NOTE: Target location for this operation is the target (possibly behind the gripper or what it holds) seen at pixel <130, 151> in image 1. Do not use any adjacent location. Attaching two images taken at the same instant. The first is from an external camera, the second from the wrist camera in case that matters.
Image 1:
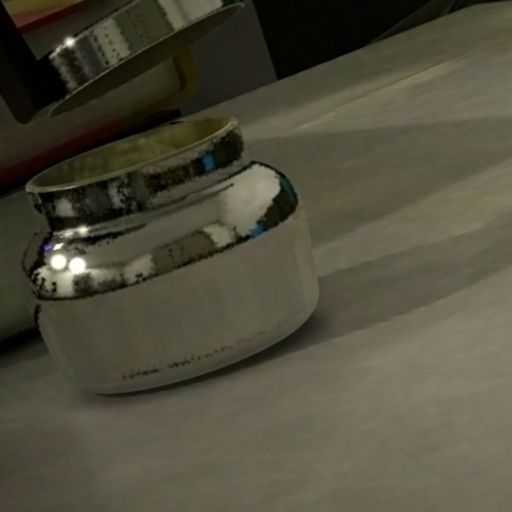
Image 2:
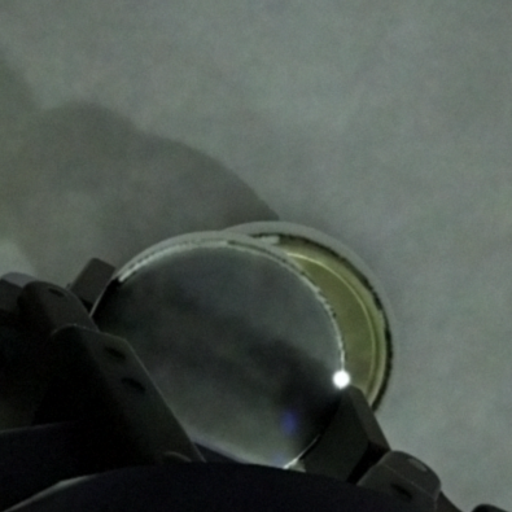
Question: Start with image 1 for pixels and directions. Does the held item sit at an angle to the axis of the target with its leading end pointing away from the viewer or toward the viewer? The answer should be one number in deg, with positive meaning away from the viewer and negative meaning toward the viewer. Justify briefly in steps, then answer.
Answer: If it were straight, the held item would be seen about 84° from end-on
It's seen about 95° from end-on
Its back end leans 95 - 84 = 11° away from the viewer, so its leading end points toward the viewer
So: -11
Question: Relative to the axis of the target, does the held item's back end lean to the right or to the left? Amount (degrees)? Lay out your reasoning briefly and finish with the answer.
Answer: Leading end at (146, 60)
10 mm back along its center line: (128, 29)
If it were straight, that would be at (135, 26)
The difference has a component of 7.6 px to the left
At about 3.6 px/mm, that's 7.6 / 3.6 = 2.1 mm
Its back end leans asin(2.1 / 10) = 12° that way, so its leading end points to the right
So: 12° left
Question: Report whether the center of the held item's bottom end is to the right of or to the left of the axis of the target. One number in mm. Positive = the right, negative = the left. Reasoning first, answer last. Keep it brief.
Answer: Leading end at (146, 60), target at (130, 151)
Gap along the axis ≈ 20.9 mm
Pushed straight on, it lands at (169, 131)
Its miss has a component of 42.9 px to the right
Scale that way ≈ 3.61 px/mm
Offset = 42.9 / 3.61 = 11.9 mm
So: 11.9
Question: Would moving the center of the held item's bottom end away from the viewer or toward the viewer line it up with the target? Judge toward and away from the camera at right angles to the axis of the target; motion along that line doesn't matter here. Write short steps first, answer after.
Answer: Leading end at (146, 60), target at (130, 151)
Gap along the axis ≈ 20.9 mm
Pushed straight on, it lands at (169, 131)
Its miss has a component of 6.9 px away from the viewer
Scale that way ≈ 0.49 px/mm
Offset = 6.9 / 0.49 = 14.1 mm
So: toward
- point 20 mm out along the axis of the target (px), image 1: (108, 82)
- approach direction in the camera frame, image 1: [0.28, 0.93, 0.22]
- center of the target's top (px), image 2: (277, 351)
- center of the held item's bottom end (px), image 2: (212, 355)
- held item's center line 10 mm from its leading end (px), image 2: (212, 368)
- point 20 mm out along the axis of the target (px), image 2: (285, 352)
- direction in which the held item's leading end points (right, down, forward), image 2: [0.01, -0.26, 0.97]
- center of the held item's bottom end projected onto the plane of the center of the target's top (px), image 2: (212, 353)
